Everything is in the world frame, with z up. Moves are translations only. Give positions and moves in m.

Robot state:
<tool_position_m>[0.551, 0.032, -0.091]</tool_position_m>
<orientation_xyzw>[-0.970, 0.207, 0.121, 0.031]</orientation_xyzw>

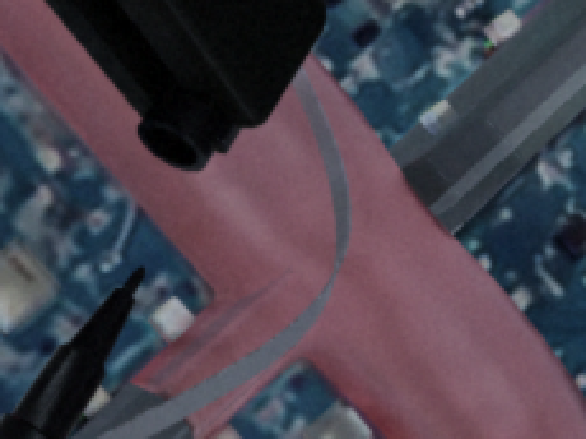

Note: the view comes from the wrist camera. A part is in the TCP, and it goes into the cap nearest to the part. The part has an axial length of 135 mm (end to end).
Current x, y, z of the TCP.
[0.551, 0.032, -0.091]
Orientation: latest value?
[-0.970, 0.207, 0.121, 0.031]
